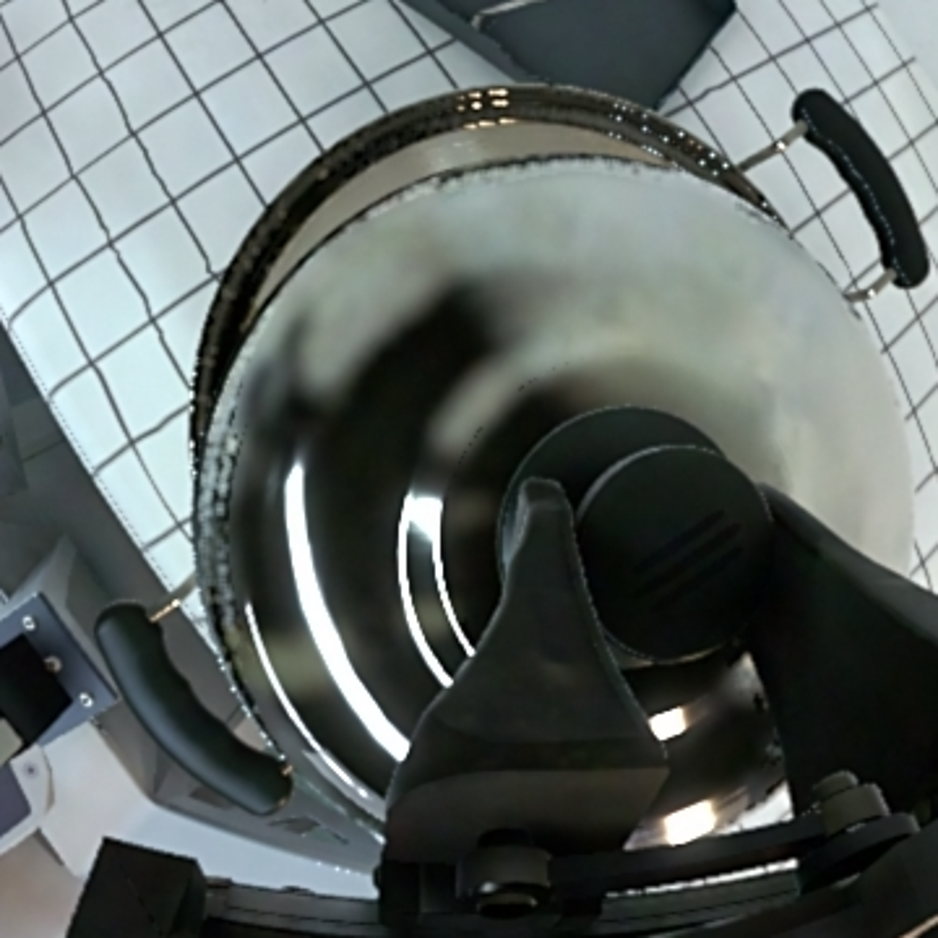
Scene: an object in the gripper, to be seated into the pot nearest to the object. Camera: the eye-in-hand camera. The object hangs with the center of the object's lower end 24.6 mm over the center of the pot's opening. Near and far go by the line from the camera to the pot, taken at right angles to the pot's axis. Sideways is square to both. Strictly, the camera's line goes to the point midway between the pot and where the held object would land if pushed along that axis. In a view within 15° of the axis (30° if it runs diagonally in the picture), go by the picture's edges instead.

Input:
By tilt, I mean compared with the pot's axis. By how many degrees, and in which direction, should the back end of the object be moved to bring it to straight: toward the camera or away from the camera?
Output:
7°, away from the camera
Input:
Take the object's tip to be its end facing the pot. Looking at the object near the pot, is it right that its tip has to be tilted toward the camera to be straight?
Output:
Yes
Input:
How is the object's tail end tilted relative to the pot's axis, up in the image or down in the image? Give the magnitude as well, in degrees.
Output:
4° up
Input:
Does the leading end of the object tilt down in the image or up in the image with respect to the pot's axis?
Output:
Down
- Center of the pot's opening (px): (560,430)
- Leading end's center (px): (582,524)
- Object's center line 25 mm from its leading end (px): (605,533)
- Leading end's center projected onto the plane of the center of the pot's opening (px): (557,510)
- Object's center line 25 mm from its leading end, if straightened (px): (613,543)
